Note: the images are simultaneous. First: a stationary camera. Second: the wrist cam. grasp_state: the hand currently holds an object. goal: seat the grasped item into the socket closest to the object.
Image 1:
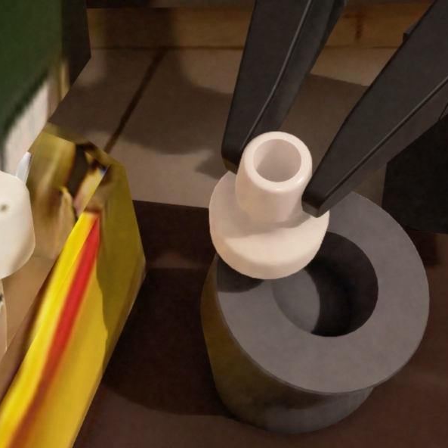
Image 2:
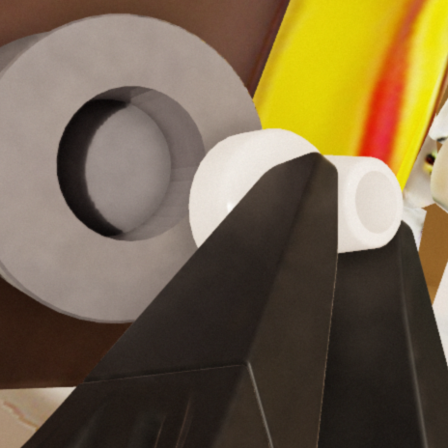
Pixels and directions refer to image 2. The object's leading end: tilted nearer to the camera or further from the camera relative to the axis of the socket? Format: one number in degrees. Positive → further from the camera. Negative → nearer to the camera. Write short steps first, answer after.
If it were straight, the object would be seen about 28° from end-on
It's seen about 38° from end-on
Its tail end leans 38 - 28 = 10° further from the camera, so its leading end points nearer to the camera
Answer: -10
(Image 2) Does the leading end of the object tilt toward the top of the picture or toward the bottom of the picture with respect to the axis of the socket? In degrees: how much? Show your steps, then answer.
Leading end at (249, 207)
20 mm back along its center line: (333, 203)
If it were straight, that would be at (315, 207)
The difference has a component of 2.4 px toward the top of the picture
At about 7.12 px/mm, that's 2.4 / 7.12 = 0.3 mm
Its tail end leans asin(0.3 / 20) = 1° that way, so its leading end points toward the bottom of the picture
Answer: 1° down
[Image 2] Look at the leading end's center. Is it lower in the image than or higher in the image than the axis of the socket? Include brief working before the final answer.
Leading end at (249, 207), socket at (135, 162)
Gap along the axis ≈ 10.2 mm
Pushed straight in, it lands at (222, 206)
Its miss has a component of 49.8 px toward the bottom of the picture
Scale that way ≈ 5.78 px/mm
Offset = 49.8 / 5.78 = 8.6 mm
Answer: Lower
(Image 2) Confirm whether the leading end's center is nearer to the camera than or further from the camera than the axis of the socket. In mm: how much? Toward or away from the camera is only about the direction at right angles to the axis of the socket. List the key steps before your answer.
Image 2: leading end at (249, 207), socket at (135, 162)
Image 1: leading end at (266, 226), socket at (324, 282)
Let g be the gap along the axis, d the offset away from image 2's camera, and s the offset downward in image 2
s ≈ 8.6 mm
In image 2 it looks 17.4 mm out along the axis: 0.32 g + 0.94 d - 0.11 s = 17.4
In image 1 it looks 0.0 mm out along the axis: 0.46 g - 0.63 d + 0.63 s = 0.0
Solving: g = 10.2 mm, d = 16.0 mm
Answer: 16.0 mm further
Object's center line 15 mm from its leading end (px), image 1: (271, 195)
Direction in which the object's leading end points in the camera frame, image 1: [0.02, 0.30, 0.95]
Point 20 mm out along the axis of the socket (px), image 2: (180, 154)
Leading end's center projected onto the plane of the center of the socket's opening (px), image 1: (256, 244)
